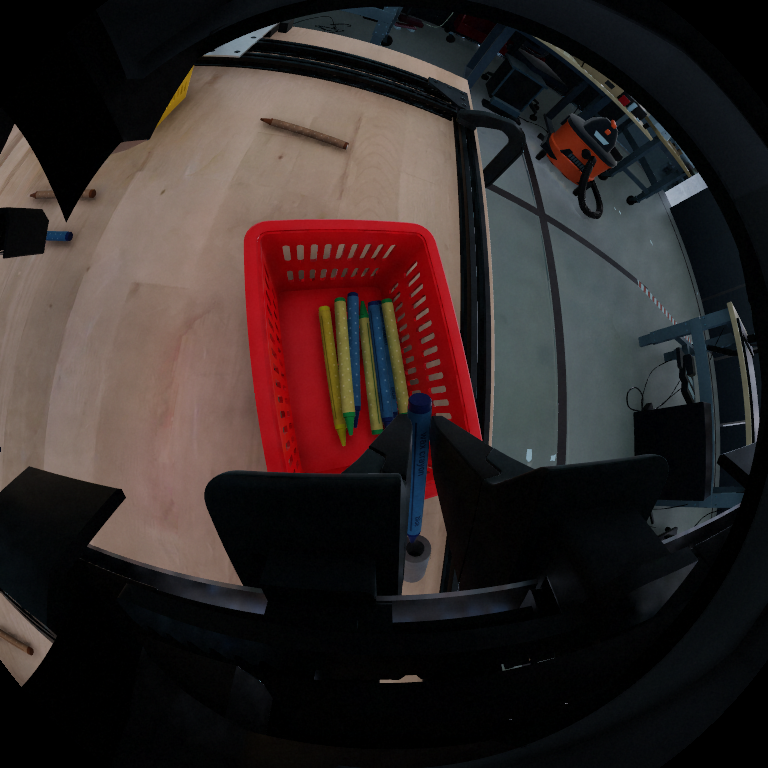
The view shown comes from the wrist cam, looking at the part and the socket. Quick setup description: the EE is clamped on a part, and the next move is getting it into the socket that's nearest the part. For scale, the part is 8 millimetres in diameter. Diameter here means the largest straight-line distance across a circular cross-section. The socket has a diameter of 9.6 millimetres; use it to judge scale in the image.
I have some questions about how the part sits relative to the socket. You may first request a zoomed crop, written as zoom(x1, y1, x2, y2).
zoom(350, 490, 450, 590)
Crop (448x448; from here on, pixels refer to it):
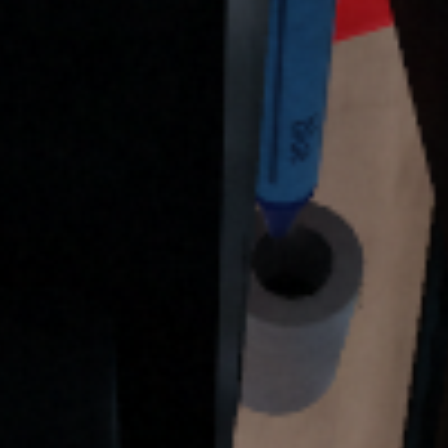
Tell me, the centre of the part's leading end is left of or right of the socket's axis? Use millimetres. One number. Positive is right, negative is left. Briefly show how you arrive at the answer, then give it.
Leading end at (278,232), socket at (292,261)
Gap along the axis ≈ 1.8 mm
Pushed straight in, it lands at (277,238)
Its miss has a component of 18.5 px left
Scale that way ≈ 8.61 px/mm
Offset = 18.5 / 8.61 = 2.1 mm
=> -2.1
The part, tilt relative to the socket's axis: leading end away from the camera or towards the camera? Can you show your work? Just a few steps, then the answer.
If it were straight, the part would be seen about 23° from end-on
It's seen about 29° from end-on
Its rear end leans 29 - 23 = 6° away from the camera, so its leading end points towards the camera
=> towards
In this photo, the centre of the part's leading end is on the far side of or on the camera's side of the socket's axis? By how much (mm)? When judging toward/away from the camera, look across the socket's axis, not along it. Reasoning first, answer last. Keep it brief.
Leading end at (278,232), socket at (292,261)
Gap along the axis ≈ 1.8 mm
Pushed straight in, it lands at (277,238)
Its miss has a component of 21.3 px away from the camera
Scale that way ≈ 7.7 px/mm
Offset = 21.3 / 7.7 = 2.8 mm
=> far side, 2.8 mm
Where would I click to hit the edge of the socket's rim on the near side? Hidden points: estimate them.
(287,298)
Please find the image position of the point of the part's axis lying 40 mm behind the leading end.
(291,33)
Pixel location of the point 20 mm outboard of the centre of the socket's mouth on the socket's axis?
(303,193)
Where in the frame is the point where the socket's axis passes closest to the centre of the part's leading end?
(293,255)
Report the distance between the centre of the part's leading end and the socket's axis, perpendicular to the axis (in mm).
3.5 mm
